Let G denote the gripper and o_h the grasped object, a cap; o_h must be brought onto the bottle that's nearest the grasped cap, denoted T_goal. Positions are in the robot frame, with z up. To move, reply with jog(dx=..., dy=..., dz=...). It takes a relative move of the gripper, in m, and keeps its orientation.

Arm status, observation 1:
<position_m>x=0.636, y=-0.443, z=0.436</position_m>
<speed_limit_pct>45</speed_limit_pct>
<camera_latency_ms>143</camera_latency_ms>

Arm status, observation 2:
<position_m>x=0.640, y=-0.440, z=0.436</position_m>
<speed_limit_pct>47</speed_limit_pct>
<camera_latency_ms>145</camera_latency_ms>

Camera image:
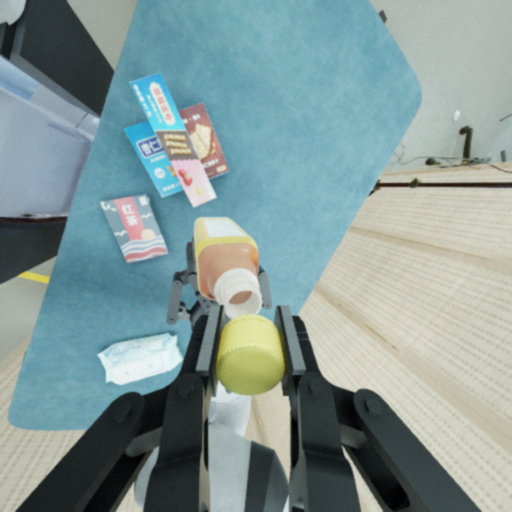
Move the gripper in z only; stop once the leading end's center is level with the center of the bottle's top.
jog(dx=0.000, dy=0.000, dz=-0.023)

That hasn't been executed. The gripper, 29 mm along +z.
jog(dx=0.000, dy=0.000, dz=0.029)

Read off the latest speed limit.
47%
